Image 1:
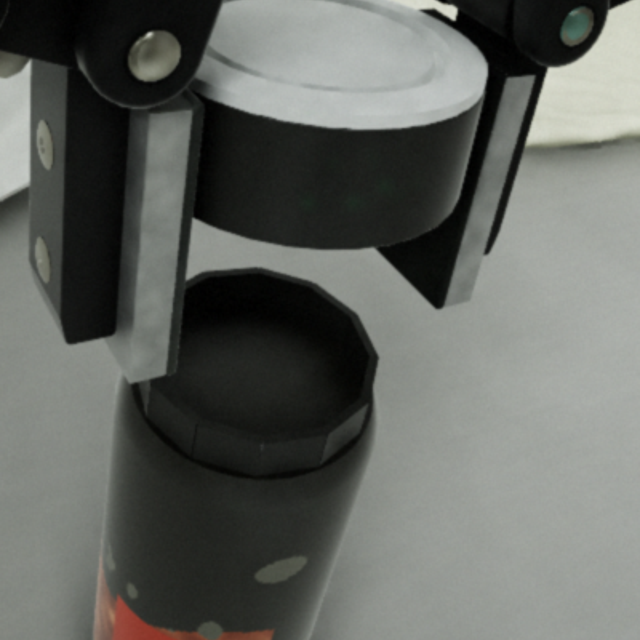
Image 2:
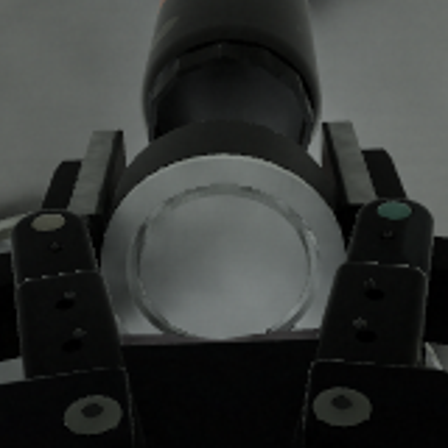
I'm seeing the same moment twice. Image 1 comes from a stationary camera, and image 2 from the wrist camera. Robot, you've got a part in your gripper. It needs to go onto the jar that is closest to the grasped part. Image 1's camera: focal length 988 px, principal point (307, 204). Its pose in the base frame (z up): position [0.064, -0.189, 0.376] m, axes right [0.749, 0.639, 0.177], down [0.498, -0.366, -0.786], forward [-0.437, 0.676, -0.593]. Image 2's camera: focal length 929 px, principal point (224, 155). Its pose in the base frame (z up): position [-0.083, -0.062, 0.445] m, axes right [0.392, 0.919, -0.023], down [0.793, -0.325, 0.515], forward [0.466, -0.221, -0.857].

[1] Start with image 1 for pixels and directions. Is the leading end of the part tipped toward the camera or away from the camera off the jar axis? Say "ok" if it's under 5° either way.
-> Toward
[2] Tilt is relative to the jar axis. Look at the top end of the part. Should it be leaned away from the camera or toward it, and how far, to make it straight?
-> Toward the camera, 6 degrees
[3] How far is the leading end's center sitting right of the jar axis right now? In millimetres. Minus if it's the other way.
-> -0.2
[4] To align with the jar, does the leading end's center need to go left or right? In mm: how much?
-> 0.2 mm right
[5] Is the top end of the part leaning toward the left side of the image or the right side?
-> Left side
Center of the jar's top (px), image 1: (260, 346)
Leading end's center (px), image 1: (298, 160)
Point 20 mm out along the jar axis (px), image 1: (282, 243)
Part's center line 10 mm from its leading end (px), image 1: (309, 88)
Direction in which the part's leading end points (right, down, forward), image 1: [-0.14, 0.86, 0.50]
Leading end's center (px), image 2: (224, 223)
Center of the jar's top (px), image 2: (229, 131)
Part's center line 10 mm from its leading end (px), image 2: (223, 250)
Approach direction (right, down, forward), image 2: [0.02, -0.51, 0.86]
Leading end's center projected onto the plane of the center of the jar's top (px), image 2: (227, 132)
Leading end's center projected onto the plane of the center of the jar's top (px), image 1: (258, 348)
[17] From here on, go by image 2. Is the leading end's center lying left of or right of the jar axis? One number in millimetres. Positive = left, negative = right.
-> 0.4
